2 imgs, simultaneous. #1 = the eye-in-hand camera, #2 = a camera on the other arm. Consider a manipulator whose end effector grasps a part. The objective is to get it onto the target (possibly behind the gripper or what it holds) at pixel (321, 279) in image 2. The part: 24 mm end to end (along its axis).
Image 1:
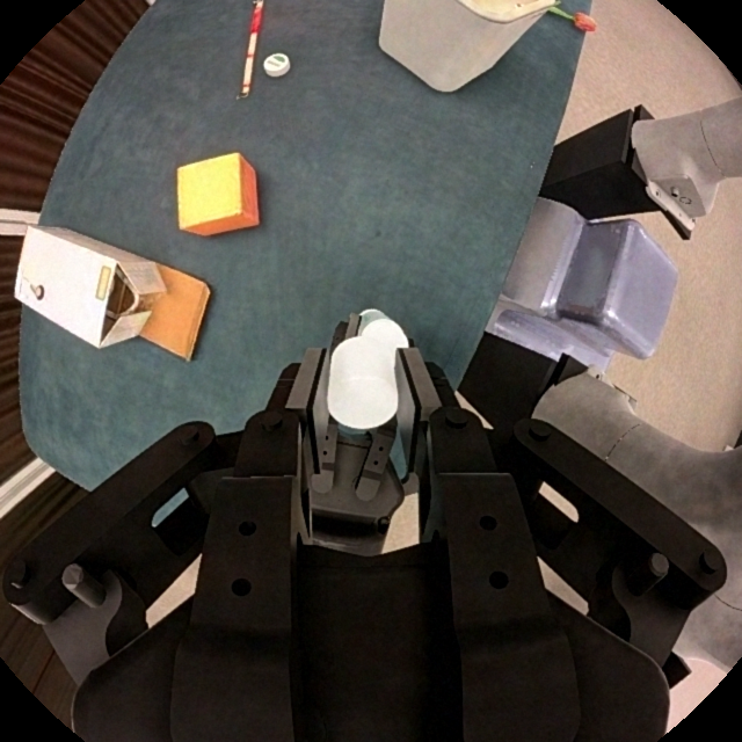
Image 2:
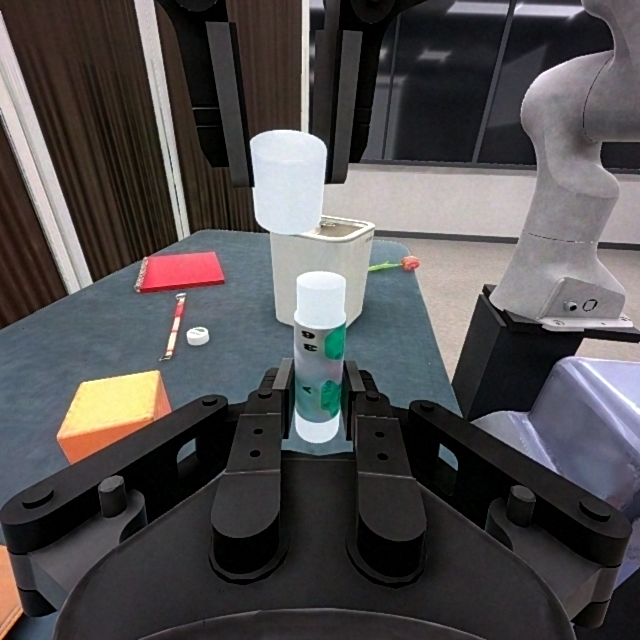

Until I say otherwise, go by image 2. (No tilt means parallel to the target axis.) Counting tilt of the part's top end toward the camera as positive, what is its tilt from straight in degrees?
21.0°
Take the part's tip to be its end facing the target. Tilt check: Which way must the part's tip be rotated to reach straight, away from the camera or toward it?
The tip must be rotated 21.0° toward the camera.
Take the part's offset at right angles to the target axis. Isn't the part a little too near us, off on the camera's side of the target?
Yes
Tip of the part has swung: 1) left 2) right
1
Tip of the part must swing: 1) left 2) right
2
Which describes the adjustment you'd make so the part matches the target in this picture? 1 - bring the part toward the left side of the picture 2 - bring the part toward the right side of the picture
2
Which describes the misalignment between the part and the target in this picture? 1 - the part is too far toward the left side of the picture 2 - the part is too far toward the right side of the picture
1
